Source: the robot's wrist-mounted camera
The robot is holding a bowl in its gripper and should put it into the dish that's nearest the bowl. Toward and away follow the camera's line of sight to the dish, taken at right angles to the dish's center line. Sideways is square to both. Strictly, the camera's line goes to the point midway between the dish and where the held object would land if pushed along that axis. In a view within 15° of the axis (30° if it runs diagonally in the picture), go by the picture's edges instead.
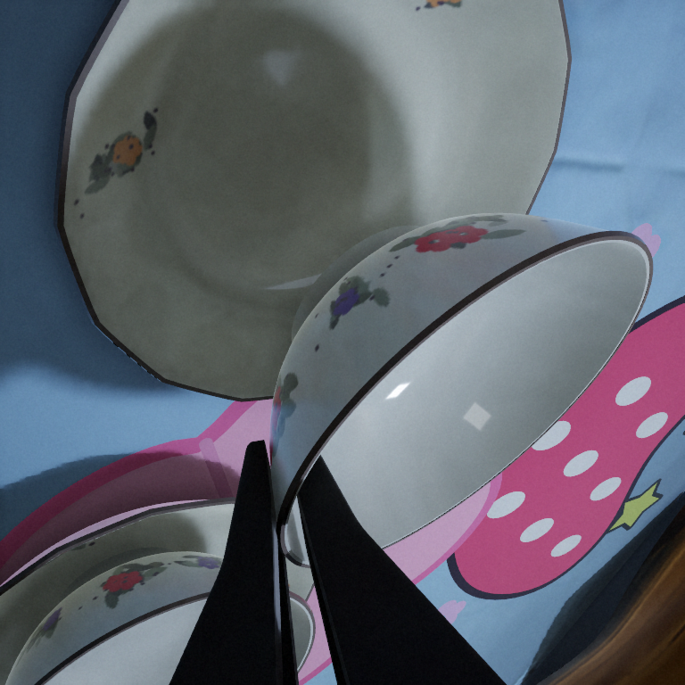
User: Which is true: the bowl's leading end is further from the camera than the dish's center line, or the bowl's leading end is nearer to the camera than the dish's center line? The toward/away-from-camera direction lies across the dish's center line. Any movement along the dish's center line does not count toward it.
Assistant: Further

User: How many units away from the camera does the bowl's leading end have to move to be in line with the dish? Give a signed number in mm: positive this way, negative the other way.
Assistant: -21

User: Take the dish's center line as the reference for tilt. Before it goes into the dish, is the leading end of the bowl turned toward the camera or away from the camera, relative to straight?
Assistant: toward

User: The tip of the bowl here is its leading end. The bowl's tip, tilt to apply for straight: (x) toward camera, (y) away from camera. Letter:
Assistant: y

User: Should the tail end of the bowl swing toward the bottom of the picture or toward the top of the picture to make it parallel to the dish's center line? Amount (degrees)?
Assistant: 2° up

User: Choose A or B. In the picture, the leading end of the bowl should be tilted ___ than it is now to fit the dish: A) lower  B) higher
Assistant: A
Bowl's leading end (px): (367, 298)
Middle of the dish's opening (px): (350, 182)
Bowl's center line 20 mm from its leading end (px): (423, 360)
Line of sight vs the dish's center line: 41°
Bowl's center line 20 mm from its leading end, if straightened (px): (418, 352)
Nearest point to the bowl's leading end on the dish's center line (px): (368, 198)
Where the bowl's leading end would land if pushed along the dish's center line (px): (351, 281)
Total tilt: 11°
